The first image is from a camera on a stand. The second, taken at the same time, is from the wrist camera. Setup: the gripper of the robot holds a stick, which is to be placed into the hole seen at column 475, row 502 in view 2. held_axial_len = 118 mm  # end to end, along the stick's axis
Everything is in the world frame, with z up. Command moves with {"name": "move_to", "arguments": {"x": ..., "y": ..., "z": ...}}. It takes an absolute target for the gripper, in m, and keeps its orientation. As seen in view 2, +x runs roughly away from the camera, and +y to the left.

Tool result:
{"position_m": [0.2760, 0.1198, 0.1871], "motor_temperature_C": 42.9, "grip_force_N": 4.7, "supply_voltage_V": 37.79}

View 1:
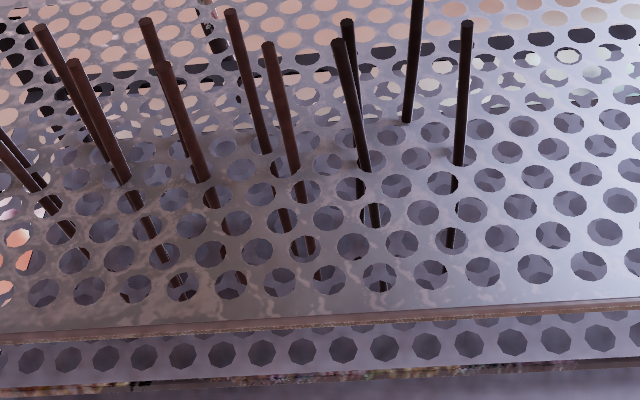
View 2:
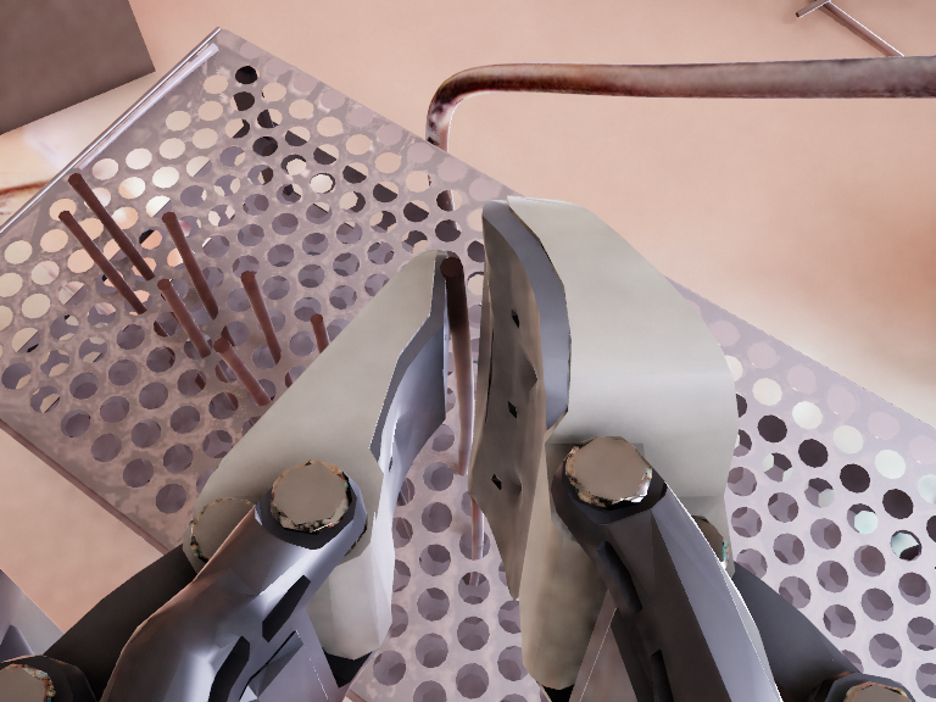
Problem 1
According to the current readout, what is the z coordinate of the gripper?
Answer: 0.1871 m
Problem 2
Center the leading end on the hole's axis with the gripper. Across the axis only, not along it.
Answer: {"name": "move_to", "arguments": {"x": 0.2674, "y": 0.1174, "z": 0.1871}}
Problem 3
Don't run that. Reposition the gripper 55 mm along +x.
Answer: {"name": "move_to", "arguments": {"x": 0.3310, "y": 0.1198, "z": 0.1871}}
